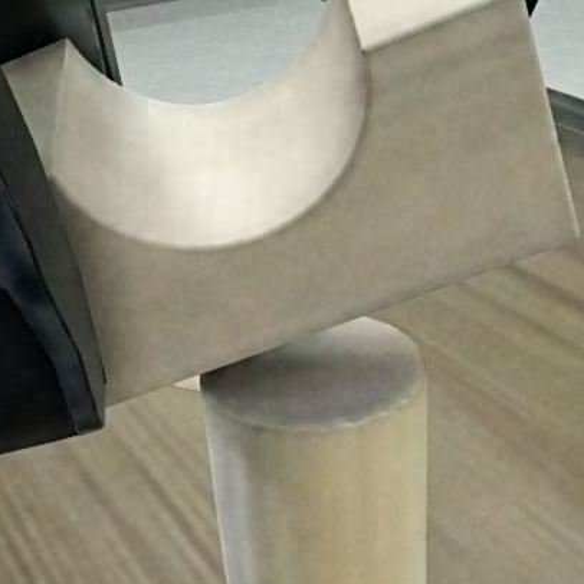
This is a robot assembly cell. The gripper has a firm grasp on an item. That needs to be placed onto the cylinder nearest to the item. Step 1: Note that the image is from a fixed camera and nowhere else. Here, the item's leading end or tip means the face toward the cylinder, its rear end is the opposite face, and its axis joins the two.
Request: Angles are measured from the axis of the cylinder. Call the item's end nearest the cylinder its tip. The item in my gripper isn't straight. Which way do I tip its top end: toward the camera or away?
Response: Away from the camera.

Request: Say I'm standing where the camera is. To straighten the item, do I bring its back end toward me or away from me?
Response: Away

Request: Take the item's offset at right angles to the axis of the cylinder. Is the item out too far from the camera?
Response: No

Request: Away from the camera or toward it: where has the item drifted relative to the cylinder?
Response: Toward it

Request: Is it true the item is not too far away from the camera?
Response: Yes

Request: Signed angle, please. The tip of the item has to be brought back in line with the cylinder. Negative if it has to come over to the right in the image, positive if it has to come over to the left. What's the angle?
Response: 17°

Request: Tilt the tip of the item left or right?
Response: Left

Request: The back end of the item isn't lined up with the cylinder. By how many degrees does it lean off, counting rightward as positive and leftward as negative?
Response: -17°
